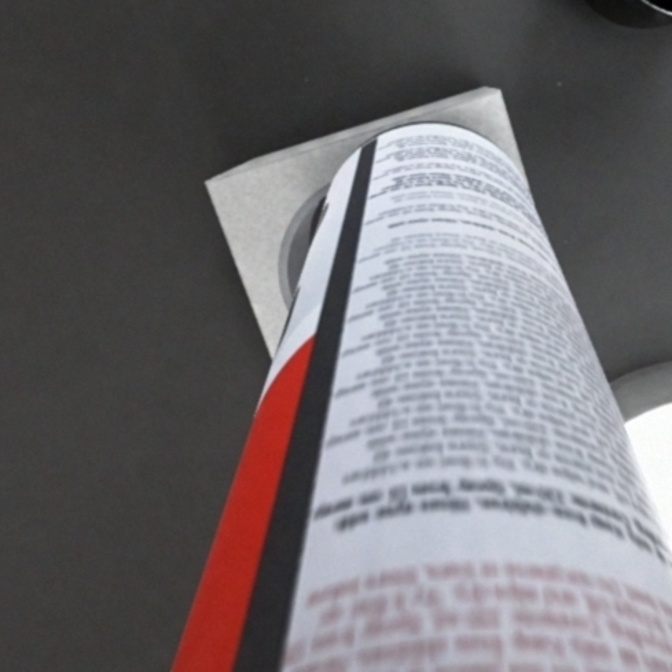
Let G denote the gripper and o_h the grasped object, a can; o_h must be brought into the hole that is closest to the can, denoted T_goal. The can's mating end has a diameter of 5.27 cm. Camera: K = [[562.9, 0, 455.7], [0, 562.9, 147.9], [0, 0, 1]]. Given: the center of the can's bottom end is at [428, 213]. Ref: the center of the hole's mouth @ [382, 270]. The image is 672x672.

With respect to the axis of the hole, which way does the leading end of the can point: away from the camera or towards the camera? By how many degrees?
towards, 14 degrees
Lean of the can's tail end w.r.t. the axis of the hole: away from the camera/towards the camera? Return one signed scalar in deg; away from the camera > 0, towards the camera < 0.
14
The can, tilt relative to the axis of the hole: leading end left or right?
left
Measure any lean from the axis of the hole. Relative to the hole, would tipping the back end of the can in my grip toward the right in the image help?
No
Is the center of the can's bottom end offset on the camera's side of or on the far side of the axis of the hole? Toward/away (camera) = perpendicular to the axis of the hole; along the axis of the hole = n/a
camera's side
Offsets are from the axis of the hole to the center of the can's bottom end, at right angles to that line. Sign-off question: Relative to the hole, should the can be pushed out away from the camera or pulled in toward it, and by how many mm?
Out away from the camera, 21.0 mm
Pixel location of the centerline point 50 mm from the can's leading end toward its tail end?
[433, 344]
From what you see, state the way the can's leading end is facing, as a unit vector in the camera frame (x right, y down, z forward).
[-0.06, -0.37, 0.93]
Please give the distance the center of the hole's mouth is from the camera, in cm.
16.6 cm
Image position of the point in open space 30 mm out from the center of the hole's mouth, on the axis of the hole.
[372, 314]
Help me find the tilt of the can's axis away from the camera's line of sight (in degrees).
28 degrees
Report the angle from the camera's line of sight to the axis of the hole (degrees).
20 degrees
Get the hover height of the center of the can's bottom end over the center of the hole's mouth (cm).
1.05 cm
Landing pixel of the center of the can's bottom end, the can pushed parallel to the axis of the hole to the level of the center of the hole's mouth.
[428, 204]
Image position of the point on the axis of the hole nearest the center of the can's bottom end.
[379, 284]
